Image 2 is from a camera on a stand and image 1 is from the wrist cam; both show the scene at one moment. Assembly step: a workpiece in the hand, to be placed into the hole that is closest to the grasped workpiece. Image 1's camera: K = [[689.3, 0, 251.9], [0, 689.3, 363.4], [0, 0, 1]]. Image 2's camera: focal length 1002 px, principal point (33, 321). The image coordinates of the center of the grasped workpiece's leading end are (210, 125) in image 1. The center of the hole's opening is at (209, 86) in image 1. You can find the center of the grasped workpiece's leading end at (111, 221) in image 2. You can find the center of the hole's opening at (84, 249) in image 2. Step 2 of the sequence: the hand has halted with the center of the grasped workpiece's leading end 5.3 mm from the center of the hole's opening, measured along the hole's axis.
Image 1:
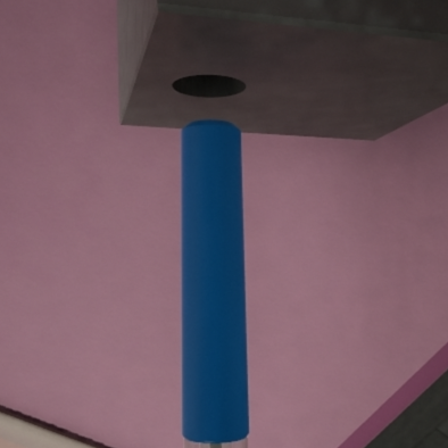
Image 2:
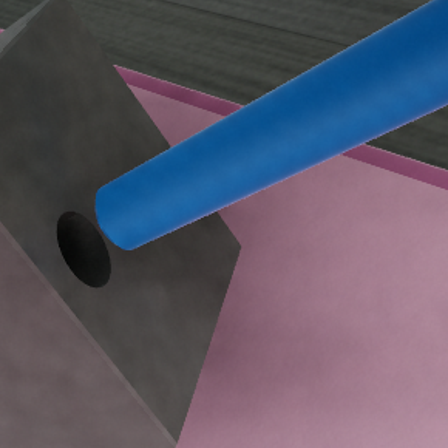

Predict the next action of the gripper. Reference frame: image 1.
Shift the workpiece 1.5 mm further from the camera. Then guide it straight in.
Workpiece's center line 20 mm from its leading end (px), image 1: (213, 280)
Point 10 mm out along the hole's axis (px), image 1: (209, 164)
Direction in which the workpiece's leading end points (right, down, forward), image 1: [-0.01, -0.99, -0.11]
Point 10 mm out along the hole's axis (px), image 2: (153, 213)
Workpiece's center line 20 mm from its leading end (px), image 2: (268, 141)
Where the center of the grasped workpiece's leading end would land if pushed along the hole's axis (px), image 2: (76, 239)
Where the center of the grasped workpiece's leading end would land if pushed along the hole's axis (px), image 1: (210, 83)
